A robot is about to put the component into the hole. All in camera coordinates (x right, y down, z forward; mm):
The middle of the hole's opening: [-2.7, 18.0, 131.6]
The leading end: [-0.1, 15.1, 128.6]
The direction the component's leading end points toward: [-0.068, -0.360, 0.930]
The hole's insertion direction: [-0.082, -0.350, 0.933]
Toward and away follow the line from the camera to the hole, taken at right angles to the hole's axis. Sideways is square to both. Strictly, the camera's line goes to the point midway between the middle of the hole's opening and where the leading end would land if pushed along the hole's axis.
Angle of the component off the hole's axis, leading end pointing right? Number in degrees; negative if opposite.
1

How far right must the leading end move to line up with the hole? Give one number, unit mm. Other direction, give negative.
-3

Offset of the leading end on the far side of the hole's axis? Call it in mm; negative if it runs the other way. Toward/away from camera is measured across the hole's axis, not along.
-3

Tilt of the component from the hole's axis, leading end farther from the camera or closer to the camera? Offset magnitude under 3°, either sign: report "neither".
neither
